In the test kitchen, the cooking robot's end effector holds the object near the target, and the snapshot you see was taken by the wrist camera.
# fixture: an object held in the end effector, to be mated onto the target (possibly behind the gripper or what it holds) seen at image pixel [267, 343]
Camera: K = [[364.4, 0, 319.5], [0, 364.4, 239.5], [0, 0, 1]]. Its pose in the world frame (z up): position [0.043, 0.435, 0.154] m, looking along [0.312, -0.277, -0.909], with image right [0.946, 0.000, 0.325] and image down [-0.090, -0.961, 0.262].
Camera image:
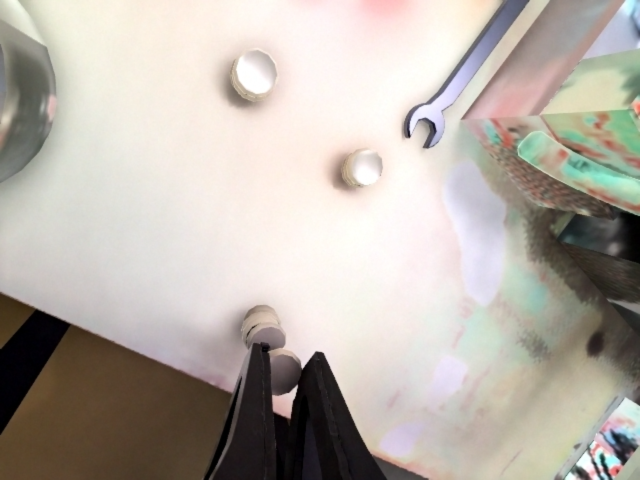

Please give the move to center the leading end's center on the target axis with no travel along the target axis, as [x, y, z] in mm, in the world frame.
[-0.2, -0.1, 0.0]
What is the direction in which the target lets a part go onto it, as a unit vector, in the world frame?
[0.00, 0.00, -1.00]
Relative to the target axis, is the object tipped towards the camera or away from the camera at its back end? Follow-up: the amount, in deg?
13° towards
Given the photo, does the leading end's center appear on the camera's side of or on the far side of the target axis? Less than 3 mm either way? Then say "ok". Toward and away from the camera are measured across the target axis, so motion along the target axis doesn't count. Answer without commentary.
ok
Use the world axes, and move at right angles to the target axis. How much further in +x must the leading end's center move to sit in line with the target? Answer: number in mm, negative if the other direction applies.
-0.2
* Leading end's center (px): (278, 369)
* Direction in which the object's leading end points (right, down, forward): [-0.29, -0.05, 0.96]
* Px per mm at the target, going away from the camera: 2.1
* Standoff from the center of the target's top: 18.4 mm
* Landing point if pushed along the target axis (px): (268, 343)
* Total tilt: 13°
